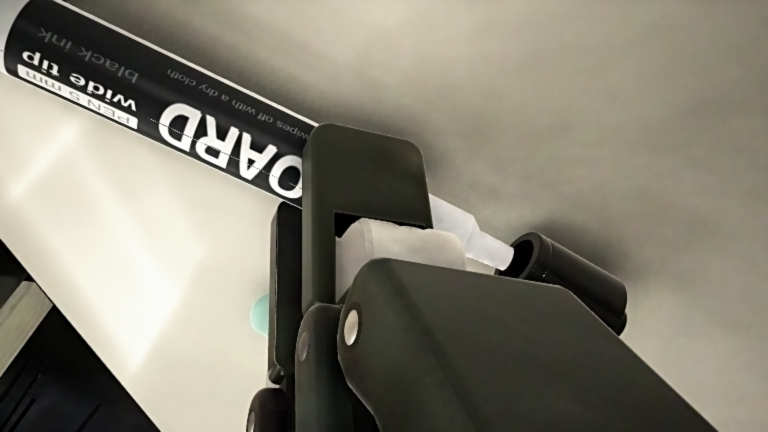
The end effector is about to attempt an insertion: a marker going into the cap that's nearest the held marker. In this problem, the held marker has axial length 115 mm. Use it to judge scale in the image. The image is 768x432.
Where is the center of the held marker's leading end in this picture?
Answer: (511, 260)

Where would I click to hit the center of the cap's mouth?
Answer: (515, 262)

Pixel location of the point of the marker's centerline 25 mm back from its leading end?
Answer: (405, 211)

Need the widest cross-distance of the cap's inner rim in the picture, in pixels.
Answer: 52 px

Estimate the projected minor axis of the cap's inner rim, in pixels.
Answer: 23 px

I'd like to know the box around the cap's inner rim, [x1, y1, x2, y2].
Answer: [498, 239, 533, 284]

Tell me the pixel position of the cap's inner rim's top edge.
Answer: (530, 240)

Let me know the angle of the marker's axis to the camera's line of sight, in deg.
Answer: 70 degrees

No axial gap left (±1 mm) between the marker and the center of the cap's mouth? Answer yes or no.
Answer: yes

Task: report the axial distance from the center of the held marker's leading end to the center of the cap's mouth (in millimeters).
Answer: 1.0 mm

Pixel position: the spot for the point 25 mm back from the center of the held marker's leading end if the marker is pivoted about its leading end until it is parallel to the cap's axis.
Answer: (415, 198)

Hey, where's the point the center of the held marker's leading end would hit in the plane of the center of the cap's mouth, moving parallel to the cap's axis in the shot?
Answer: (514, 263)

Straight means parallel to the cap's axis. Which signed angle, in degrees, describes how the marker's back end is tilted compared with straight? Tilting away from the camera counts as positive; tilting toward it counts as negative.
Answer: +5°

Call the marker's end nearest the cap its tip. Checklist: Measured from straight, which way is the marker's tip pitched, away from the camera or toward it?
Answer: The tip is pitched 5° toward the camera.

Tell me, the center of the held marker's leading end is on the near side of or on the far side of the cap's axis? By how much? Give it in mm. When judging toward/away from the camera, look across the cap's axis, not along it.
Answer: far side, 0.1 mm

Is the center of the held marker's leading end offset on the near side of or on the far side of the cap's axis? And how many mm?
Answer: far side, 0.1 mm

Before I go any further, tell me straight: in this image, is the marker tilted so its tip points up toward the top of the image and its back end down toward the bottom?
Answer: Yes

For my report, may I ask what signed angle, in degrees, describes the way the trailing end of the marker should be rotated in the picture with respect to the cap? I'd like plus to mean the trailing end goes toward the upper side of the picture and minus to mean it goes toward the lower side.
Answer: +8°
